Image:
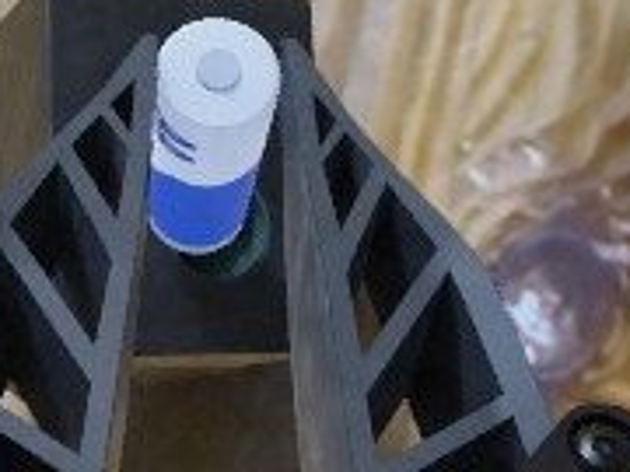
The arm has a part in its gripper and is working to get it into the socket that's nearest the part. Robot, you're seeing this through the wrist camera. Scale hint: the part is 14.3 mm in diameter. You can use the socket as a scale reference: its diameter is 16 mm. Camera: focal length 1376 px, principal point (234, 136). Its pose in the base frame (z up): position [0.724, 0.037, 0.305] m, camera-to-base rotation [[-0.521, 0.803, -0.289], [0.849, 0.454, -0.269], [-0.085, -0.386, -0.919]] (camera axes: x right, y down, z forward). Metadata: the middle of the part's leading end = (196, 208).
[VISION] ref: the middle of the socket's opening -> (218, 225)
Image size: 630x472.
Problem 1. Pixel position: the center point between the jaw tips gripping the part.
(216, 83)
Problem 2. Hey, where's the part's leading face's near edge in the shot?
(152, 229)
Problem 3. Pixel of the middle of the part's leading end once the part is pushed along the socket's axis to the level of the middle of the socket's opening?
(180, 215)
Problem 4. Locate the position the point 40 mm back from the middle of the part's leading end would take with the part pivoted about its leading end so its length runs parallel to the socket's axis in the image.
(324, 154)
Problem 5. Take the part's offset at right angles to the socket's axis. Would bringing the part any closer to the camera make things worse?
Yes
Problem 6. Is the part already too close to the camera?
Yes
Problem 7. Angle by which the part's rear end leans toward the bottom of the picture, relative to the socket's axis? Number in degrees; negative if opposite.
-15.3
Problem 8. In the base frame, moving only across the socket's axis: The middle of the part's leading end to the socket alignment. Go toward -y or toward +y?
+y
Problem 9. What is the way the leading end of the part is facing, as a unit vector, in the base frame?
[0.06, -0.15, -0.99]
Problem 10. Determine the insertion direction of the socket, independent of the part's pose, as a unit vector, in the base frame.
[0.13, -0.49, -0.86]
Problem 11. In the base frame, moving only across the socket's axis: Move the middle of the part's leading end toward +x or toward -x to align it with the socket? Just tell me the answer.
-x
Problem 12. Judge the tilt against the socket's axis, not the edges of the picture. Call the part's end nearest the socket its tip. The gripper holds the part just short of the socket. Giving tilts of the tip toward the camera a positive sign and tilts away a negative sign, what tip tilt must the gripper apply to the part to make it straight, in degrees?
+15.0°
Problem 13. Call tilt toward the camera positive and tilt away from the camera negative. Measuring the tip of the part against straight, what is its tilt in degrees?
-15.0°
